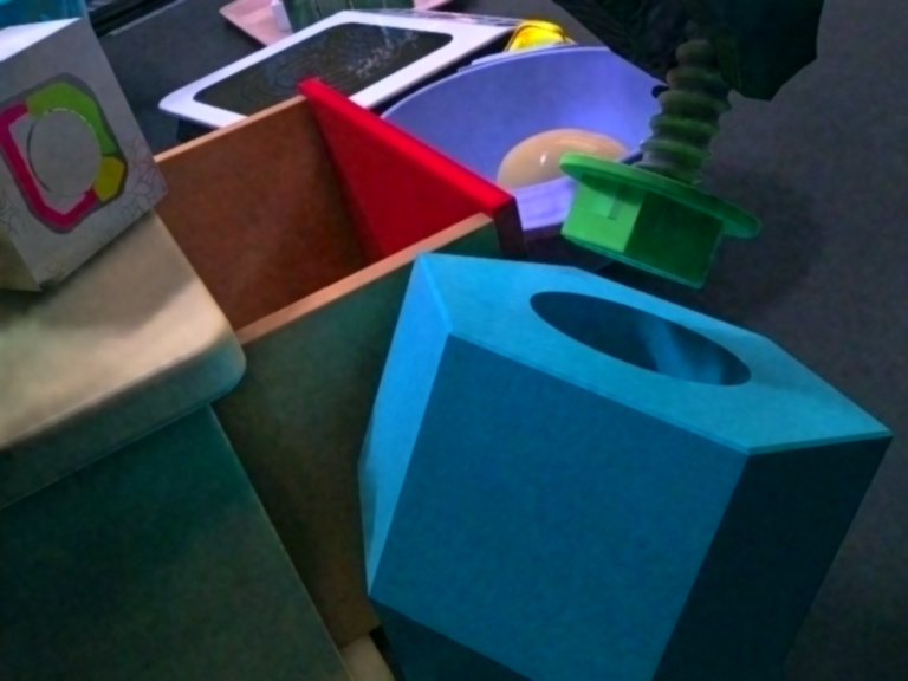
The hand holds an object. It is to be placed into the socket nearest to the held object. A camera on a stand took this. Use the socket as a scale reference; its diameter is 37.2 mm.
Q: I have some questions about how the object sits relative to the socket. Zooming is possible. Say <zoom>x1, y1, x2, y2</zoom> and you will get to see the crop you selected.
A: <zoom>400, 0, 890, 490</zoom>
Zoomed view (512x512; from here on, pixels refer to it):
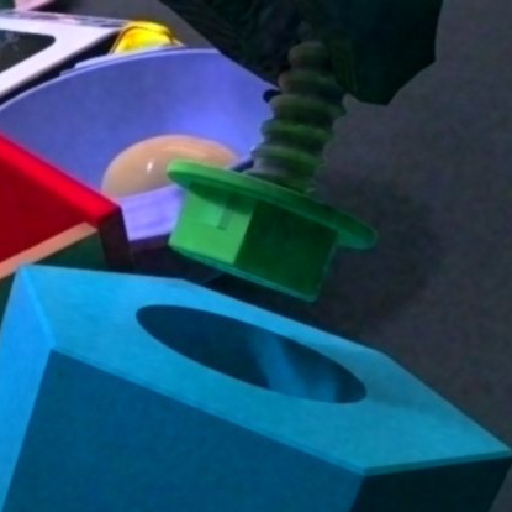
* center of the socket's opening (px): (249, 349)
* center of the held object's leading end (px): (242, 274)
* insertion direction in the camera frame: [-0.28, 0.91, 0.30]
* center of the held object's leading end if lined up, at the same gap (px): (271, 292)
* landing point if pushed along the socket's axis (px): (222, 330)
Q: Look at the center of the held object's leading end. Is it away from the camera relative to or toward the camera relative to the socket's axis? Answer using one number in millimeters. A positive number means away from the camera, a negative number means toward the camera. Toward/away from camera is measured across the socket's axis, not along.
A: 6.4
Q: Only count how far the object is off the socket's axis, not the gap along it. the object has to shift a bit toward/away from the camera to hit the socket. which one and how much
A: toward, 6.4 mm
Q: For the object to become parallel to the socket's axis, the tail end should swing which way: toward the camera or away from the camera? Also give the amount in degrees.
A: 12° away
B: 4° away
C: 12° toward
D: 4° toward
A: C
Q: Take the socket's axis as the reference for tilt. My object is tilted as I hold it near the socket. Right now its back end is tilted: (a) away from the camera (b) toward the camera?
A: a
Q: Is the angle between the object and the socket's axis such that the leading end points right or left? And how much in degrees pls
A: 1° left
